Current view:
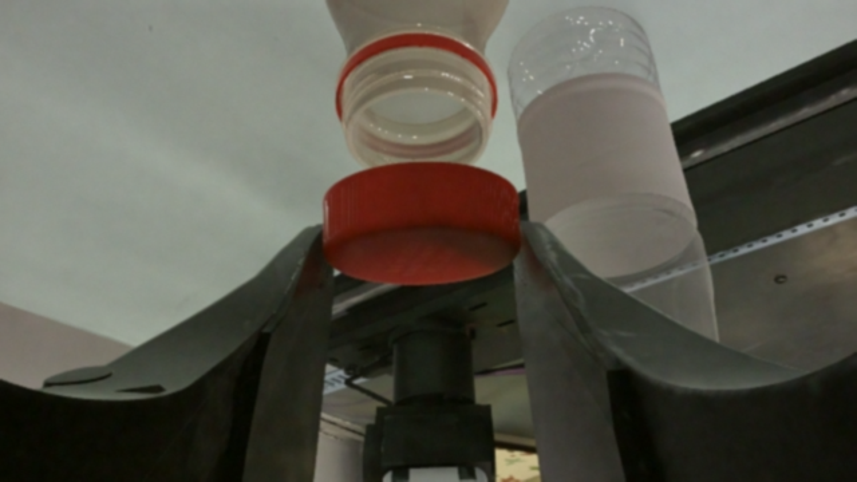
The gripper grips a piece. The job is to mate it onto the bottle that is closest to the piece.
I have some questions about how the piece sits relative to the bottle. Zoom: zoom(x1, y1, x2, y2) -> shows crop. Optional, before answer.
zoom(160, 0, 560, 400)
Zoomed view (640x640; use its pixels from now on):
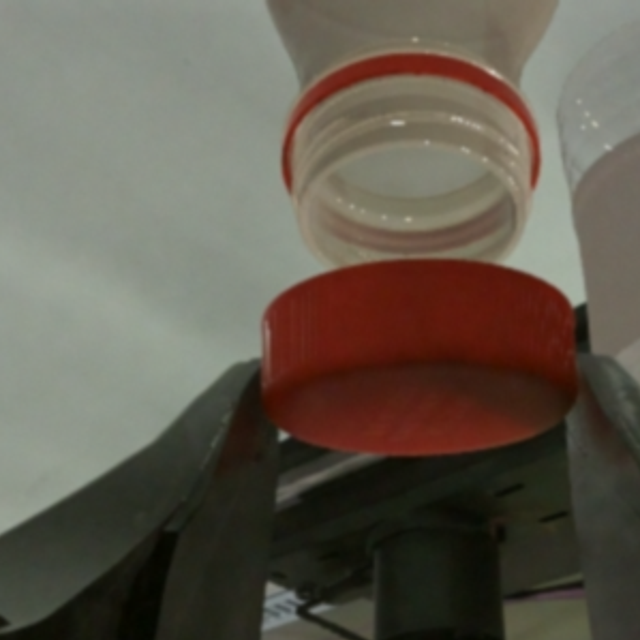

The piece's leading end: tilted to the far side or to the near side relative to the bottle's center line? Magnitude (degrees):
13° to the near side

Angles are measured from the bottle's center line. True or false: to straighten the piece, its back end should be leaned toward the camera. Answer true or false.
true

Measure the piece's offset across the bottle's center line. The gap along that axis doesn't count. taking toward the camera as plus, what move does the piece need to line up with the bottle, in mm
-10.1 mm
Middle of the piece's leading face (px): [418, 326]
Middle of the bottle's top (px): [412, 224]
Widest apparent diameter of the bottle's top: 229 px
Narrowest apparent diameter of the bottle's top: 153 px
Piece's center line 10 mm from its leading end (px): [420, 400]
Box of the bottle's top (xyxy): [297, 141, 526, 294]
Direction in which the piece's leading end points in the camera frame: [-0.03, -0.94, 0.34]
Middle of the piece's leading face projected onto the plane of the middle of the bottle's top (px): [415, 176]
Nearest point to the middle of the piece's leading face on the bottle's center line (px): [414, 370]
